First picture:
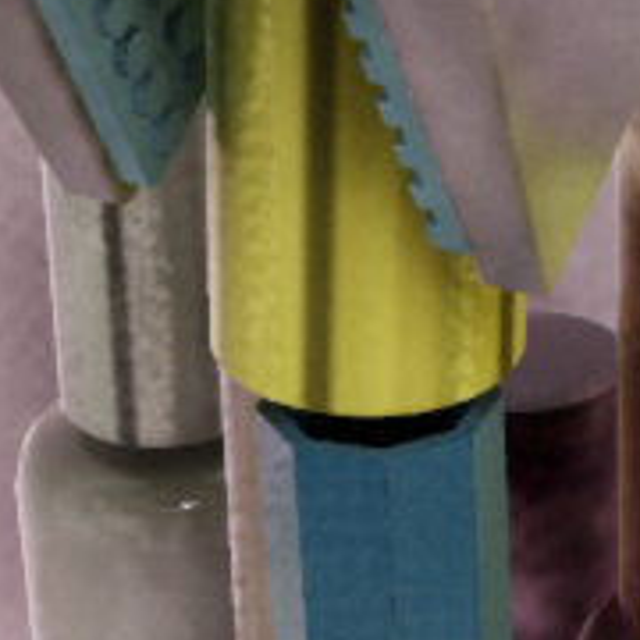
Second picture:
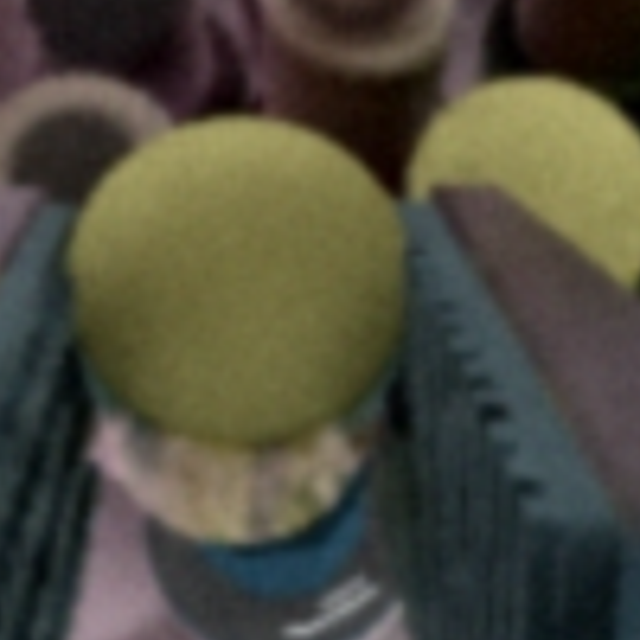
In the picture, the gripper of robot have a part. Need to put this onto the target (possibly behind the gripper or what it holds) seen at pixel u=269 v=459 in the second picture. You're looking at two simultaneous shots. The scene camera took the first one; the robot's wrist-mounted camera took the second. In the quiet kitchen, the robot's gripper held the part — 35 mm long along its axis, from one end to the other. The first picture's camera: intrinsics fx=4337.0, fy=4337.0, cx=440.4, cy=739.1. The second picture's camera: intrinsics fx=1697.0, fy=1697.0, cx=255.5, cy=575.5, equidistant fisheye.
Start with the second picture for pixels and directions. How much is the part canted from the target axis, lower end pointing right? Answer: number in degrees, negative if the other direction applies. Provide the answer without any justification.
-3
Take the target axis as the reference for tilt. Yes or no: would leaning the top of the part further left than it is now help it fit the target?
yes
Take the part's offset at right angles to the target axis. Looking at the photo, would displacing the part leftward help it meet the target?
No
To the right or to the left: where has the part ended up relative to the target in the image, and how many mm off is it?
To the left, 2.5 mm
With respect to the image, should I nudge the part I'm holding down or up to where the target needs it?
down
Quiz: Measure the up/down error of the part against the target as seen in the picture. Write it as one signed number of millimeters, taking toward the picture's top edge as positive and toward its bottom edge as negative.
+3.4 mm
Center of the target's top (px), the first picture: [378, 400]
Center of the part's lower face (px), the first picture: [367, 343]
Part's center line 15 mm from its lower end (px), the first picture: [368, 138]
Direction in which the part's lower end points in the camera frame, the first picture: [-0.01, 0.84, 0.55]
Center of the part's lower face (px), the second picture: [237, 412]
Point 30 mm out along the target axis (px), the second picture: [254, 371]
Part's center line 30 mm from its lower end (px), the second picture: [239, 299]
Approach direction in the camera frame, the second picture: [0.04, 0.11, 0.99]
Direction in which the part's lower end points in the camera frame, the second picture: [-0.02, 0.14, 0.99]
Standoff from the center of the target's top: 2.1 mm
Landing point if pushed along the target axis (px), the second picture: [238, 417]
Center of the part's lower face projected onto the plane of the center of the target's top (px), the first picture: [369, 371]
